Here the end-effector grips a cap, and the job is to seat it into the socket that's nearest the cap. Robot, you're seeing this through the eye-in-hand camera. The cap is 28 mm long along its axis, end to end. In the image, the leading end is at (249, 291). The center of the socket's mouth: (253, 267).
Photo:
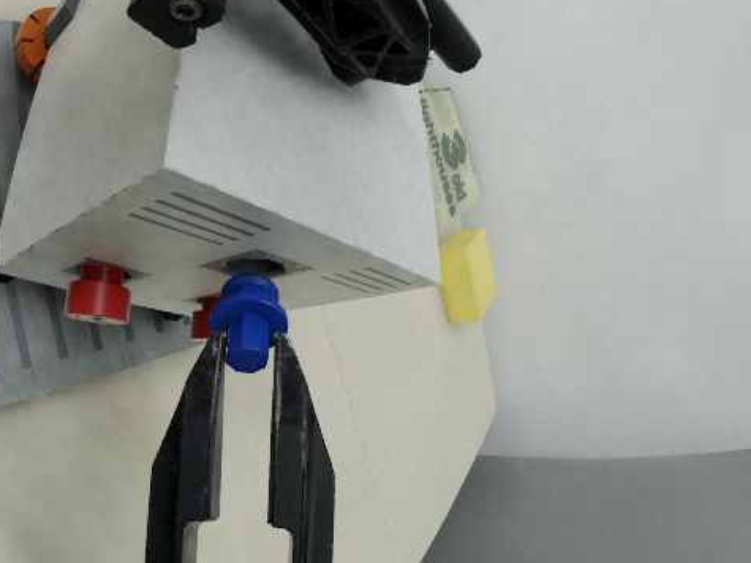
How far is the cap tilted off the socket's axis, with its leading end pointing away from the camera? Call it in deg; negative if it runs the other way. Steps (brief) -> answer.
If it were straight, the cap would be seen about 77° from end-on
It's seen about 43° from end-on
Its back end leans 77 - 43 = 34° closer to the camera, so its leading end points farther from the camera
=> +34

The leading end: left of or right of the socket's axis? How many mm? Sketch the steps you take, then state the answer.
Leading end at (249, 291), socket at (253, 267)
Gap along the axis ≈ 8.3 mm
Pushed straight in, it lands at (250, 265)
Its miss has a component of 3.0 px left
Scale that way ≈ 3.15 px/mm
Offset = 3.0 / 3.15 = 1.0 mm
=> Left, 1.0 mm

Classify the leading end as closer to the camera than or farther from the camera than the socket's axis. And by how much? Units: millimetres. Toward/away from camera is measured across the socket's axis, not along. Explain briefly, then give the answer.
Leading end at (249, 291), socket at (253, 267)
Gap along the axis ≈ 8.3 mm
Pushed straight in, it lands at (250, 265)
Its miss has a component of 1.8 px closer to the camera
Scale that way ≈ 0.86 px/mm
Offset = 1.8 / 0.86 = 2.1 mm
=> Closer, 2.1 mm

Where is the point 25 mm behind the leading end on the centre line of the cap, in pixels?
(247, 352)

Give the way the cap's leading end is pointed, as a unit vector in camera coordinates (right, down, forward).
[0.02, -0.59, 0.81]
